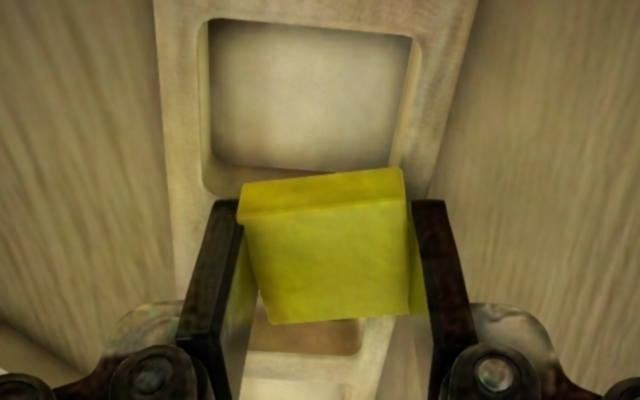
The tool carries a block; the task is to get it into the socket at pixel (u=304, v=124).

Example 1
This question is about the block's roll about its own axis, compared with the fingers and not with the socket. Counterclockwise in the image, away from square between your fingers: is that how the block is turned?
Yes
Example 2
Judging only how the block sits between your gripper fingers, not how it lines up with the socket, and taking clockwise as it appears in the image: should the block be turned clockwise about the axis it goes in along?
Yes
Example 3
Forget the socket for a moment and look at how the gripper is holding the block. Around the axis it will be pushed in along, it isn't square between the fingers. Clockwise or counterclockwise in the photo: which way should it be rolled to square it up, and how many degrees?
clockwise, 7 degrees
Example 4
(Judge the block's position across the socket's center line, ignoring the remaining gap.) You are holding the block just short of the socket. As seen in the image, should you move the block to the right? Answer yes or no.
No
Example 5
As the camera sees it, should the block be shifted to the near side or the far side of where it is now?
the near side
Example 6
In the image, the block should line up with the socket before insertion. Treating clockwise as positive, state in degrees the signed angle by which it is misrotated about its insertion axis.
-15°
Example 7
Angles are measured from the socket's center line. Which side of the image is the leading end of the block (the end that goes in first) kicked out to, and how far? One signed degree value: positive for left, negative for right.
-2°
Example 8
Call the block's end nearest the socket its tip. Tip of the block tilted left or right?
Right
